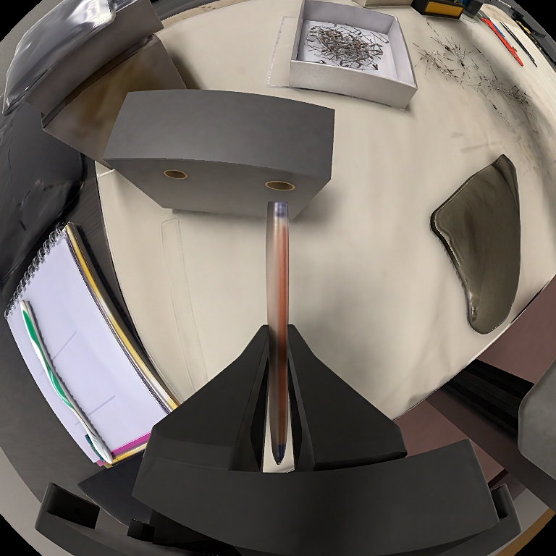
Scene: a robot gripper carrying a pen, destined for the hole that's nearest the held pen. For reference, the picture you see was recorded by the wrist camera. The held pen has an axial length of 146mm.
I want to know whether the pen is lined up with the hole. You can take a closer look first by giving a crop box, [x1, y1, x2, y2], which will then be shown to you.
[200, 140, 350, 290]
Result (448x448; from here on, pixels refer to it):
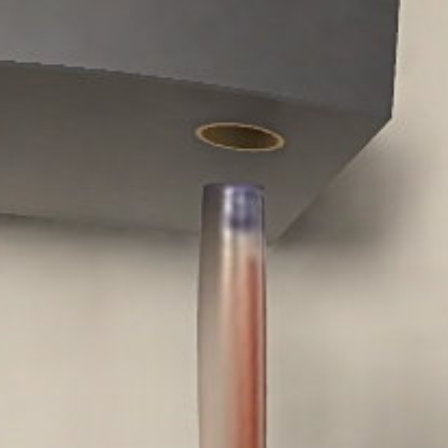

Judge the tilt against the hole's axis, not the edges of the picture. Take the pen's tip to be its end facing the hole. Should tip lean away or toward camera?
away

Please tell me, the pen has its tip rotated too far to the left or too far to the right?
Too far to the left.

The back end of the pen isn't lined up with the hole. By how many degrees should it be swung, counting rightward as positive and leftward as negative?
-7°

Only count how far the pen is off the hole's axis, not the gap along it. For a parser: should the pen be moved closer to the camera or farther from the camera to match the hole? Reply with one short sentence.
It should be moved closer to the camera.
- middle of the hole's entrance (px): [239, 137]
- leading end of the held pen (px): [233, 187]
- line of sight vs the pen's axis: 78°
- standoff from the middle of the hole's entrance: 7.5 mm
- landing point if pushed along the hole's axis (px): [239, 141]
